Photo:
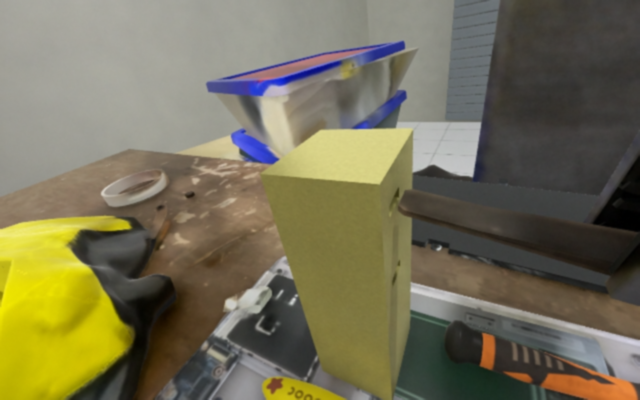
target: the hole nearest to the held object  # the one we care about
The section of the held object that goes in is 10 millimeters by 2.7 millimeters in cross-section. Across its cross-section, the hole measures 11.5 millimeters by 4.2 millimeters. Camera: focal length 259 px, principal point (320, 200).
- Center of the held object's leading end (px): (401, 199)
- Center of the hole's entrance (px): (394, 201)
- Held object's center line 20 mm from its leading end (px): (475, 217)
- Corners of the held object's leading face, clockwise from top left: (405, 188), (405, 193), (396, 212), (396, 207)
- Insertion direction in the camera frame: [-0.87, -0.11, 0.48]
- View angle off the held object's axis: 80°
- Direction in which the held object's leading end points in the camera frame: [-0.86, -0.24, 0.44]
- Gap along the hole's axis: 1.5 mm
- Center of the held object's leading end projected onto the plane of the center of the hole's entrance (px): (396, 199)
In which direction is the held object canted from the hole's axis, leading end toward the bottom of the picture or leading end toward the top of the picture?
Up
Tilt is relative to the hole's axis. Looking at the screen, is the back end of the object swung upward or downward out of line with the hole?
downward
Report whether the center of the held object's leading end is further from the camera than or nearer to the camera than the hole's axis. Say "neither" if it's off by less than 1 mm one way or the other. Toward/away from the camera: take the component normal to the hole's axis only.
Further
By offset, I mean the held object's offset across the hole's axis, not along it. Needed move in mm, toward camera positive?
2.1 mm
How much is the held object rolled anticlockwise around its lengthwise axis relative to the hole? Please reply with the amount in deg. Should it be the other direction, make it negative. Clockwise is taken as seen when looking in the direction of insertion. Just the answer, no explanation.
+9
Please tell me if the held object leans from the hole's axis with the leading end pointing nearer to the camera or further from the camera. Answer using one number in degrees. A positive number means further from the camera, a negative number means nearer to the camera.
-2
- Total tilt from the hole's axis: 7°
